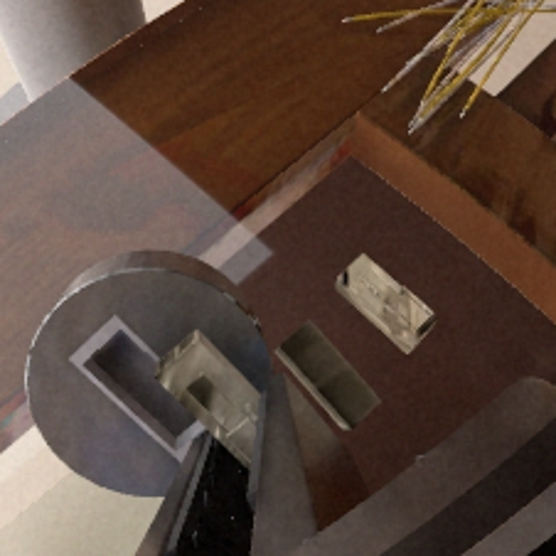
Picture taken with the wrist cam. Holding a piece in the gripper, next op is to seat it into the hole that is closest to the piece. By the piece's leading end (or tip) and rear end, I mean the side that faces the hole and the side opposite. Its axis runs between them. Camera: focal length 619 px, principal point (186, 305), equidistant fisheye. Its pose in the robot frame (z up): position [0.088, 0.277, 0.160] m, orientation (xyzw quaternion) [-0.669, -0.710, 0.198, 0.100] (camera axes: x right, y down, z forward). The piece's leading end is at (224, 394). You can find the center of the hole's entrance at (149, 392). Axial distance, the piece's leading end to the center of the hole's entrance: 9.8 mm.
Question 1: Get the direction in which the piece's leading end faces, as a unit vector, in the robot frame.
[-0.65, -0.15, -0.75]
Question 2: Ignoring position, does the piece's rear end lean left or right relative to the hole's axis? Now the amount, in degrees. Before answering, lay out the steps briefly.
Leading end at (224, 394)
10 mm back along its center line: (227, 416)
If it were straight, that would be at (227, 416)
The difference has a component of 0.5 px left
At about 5.41 px/mm, that's 0.5 / 5.41 = 0.1 mm
Its rear end leans asin(0.1 / 10) = 1° that way, so its leading end points right
Answer: 1 degree left
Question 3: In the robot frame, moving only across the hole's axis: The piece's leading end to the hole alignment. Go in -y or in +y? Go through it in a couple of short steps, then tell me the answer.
Move right ≈ -15.5 mm, along [-0.11, 0.99, -0.12]
Move away from the camera ≈ 3.7 mm, along [0.76, 0.01, -0.65]
y: -15.5 × 0.99 + 3.7 × 0.01 = -15.3 mm
Answer: -y
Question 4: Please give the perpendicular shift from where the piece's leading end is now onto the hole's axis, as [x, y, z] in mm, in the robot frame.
[4.5, -15.3, -0.6]
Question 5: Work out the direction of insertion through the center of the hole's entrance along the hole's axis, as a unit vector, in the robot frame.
[-0.64, -0.16, -0.75]
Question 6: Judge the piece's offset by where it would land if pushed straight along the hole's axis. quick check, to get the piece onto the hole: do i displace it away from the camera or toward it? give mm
away from the camera, 3.7 mm
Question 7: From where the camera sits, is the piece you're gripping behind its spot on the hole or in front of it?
In front
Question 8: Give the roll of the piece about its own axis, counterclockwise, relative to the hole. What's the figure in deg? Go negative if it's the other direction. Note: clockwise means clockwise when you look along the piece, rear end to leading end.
-1
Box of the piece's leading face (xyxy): [156, 327, 288, 454]
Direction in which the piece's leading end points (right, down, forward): [0.00, -0.28, 0.96]
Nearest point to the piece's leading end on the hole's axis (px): (147, 412)
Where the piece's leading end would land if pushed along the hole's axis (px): (221, 375)
